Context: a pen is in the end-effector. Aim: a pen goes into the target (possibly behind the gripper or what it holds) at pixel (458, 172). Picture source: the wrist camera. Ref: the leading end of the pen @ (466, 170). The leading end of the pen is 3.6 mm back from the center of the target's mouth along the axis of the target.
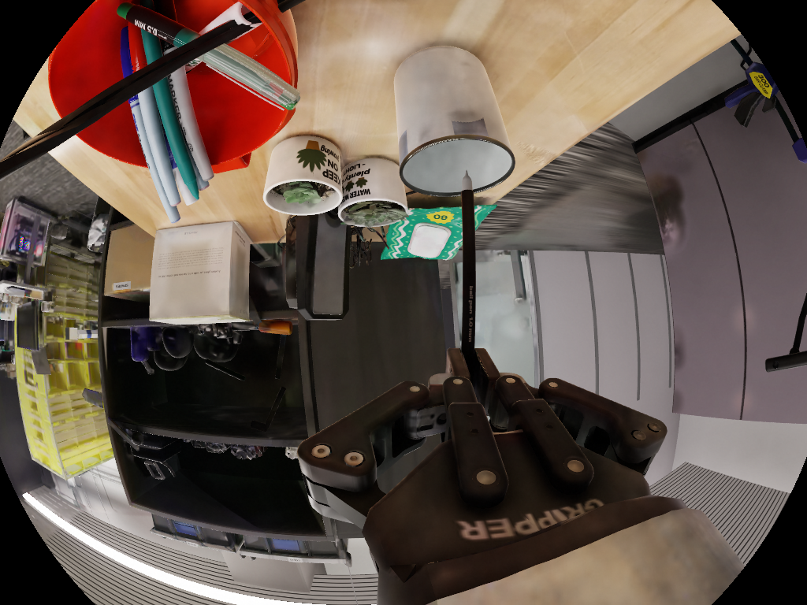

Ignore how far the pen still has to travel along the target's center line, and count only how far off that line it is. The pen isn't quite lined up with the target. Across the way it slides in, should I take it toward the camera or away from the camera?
away

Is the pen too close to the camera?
Yes.

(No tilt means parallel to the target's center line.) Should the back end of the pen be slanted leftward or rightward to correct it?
It should be slanted rightward.

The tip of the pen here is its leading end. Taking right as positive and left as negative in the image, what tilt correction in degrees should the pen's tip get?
-6°

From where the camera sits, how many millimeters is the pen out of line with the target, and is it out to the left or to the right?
5.2 mm, to the right

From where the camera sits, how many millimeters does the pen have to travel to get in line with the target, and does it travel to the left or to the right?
5.2 mm, to the left

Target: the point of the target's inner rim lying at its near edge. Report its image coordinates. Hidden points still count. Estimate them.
(451, 140)

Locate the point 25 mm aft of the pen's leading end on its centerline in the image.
(468, 207)

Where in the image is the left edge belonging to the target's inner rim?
(404, 181)

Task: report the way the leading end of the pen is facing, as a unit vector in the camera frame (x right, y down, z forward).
[0.02, -1.00, 0.05]

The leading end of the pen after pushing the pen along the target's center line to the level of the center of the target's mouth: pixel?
(465, 165)

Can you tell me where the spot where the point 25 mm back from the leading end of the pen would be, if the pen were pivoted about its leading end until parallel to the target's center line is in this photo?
(472, 206)

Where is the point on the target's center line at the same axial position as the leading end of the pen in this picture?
(459, 177)

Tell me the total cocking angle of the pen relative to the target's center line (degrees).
6
